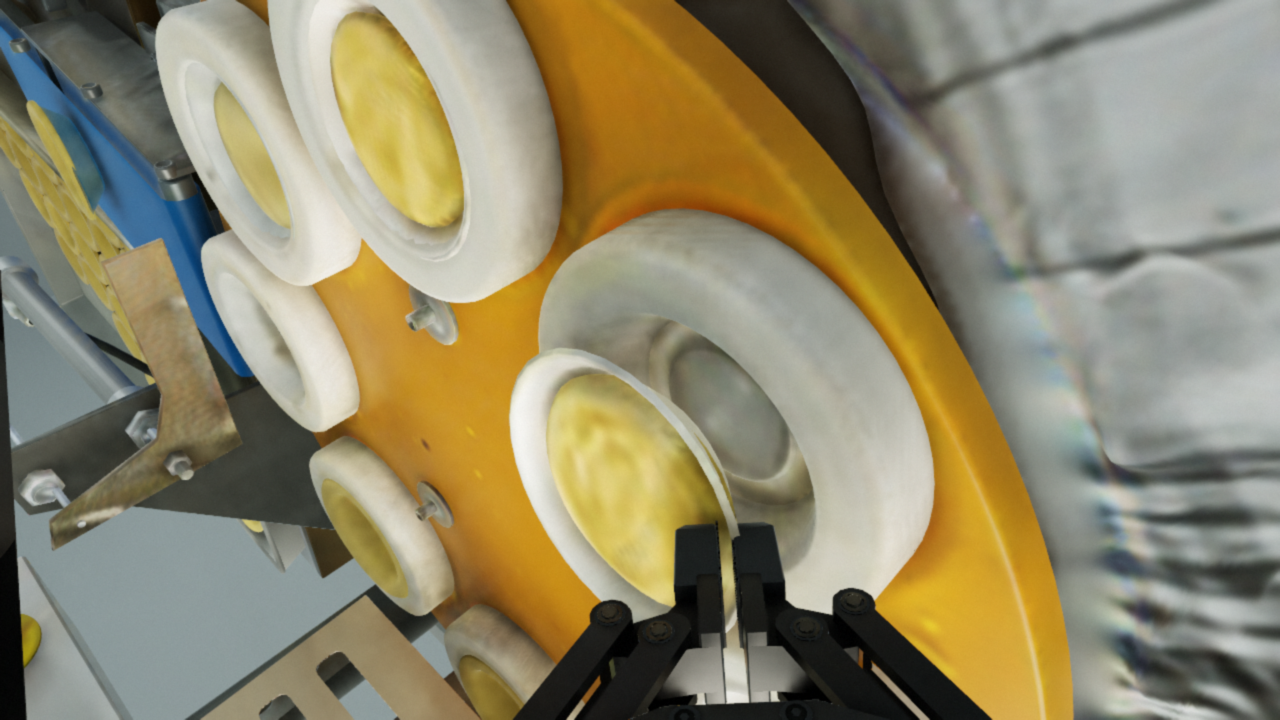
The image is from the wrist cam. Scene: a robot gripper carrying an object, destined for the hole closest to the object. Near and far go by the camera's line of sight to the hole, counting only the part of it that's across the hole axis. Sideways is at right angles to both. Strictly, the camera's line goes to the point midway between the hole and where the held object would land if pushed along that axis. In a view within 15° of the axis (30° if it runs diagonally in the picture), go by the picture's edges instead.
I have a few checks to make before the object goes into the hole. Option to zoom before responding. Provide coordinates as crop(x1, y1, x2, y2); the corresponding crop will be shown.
crop(410, 230, 840, 660)
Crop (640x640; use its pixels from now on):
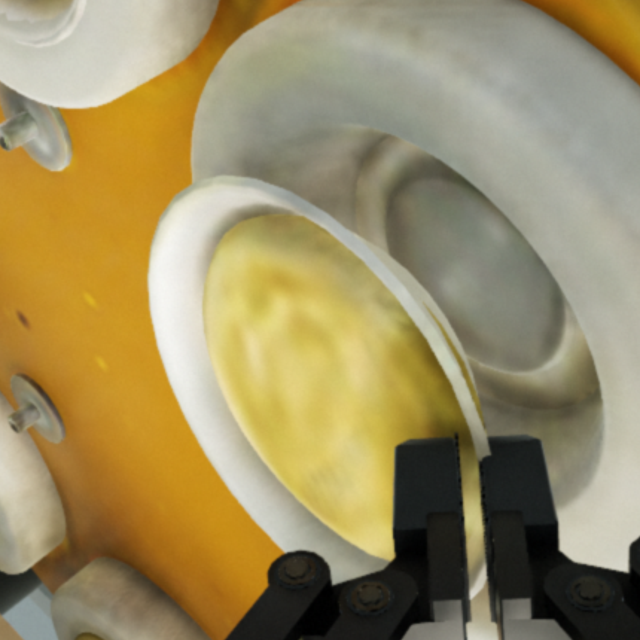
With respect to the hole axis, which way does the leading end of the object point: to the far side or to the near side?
Far side
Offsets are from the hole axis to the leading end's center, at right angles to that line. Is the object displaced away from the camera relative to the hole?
Yes
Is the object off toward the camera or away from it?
away
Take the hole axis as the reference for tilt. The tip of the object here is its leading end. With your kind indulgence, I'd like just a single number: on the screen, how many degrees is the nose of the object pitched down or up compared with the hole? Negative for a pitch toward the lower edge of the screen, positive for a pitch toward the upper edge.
-3°
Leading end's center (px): (367, 360)
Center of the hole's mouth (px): (412, 328)
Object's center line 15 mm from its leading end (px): (300, 406)
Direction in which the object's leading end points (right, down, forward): [0.70, -0.39, 0.60]
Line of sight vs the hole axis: 57°
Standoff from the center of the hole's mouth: 4.4 mm
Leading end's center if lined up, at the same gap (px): (394, 343)
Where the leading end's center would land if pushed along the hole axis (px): (386, 345)
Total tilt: 5°
